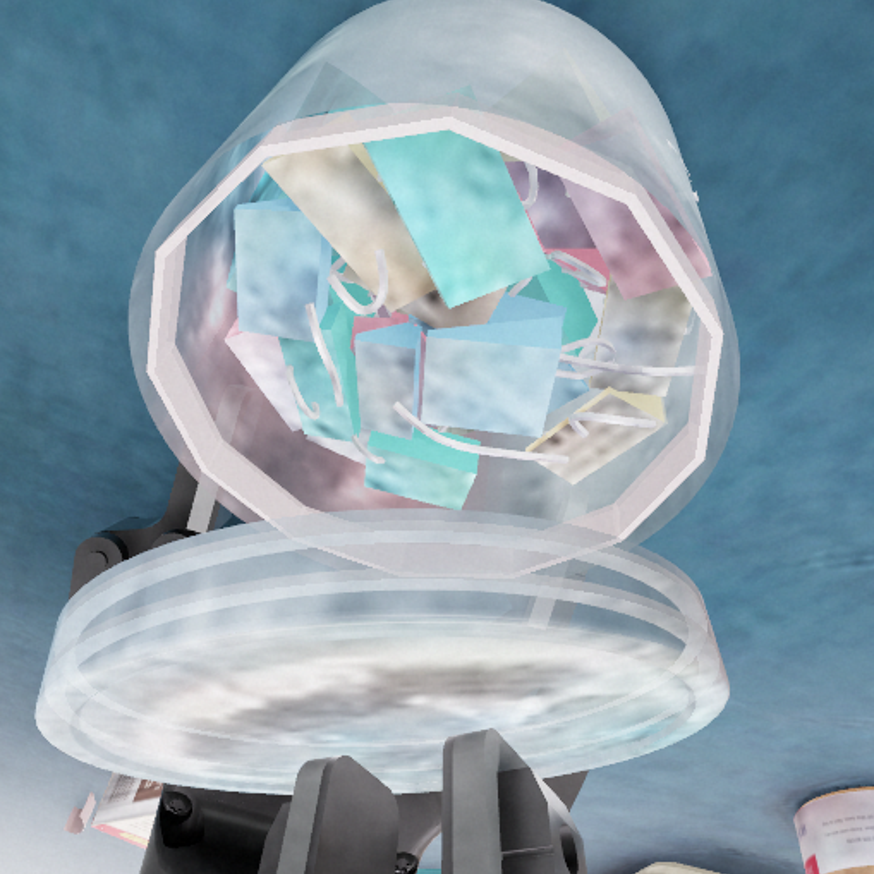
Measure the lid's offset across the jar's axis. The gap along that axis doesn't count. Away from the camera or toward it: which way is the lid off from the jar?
away
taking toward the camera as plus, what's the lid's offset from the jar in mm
-29.9 mm
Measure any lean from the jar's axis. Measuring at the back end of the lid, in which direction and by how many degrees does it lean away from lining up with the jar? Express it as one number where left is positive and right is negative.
-13°
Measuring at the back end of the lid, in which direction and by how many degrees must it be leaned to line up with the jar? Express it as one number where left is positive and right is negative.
+13°
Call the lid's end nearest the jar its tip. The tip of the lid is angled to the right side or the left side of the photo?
It is angled to the left side.
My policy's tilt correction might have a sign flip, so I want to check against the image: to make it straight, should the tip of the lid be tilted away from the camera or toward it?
The tip should be tilted away from the camera.
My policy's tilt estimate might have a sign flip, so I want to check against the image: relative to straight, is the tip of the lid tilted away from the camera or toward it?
The tip is tilted toward the camera.
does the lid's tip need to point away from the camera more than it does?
yes
